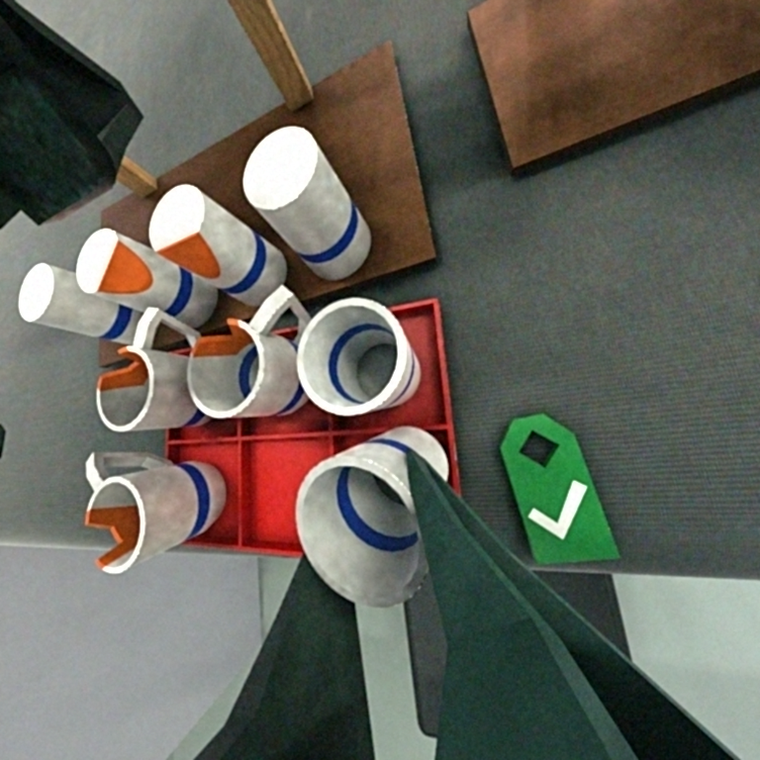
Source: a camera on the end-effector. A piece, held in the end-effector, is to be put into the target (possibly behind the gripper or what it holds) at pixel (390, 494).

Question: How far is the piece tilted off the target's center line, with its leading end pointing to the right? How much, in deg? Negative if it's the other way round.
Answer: +6

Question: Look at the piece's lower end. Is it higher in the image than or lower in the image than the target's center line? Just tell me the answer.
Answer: Higher

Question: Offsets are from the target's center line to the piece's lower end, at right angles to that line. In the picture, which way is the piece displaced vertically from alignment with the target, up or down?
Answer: Up

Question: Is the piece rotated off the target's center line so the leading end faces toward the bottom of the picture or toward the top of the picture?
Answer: Up

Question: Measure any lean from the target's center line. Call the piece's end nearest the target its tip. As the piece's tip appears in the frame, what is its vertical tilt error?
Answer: Tip tilted up

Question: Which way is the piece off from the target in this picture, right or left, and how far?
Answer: Right, 12.9 mm

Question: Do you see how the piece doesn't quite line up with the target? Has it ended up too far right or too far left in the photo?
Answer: It's ended up too far right.
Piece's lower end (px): [409, 463]
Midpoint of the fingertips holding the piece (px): [372, 488]
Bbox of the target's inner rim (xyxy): [332, 428, 462, 568]
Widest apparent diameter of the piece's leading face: 79 px
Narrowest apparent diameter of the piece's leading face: 68 px
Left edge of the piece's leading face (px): [375, 460]
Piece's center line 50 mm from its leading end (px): [374, 507]
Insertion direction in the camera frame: [0.30, 0.10, 0.95]
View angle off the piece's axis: 26°
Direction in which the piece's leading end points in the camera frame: [0.39, -0.04, 0.92]
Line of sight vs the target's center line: 24°
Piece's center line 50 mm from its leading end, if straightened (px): [385, 491]
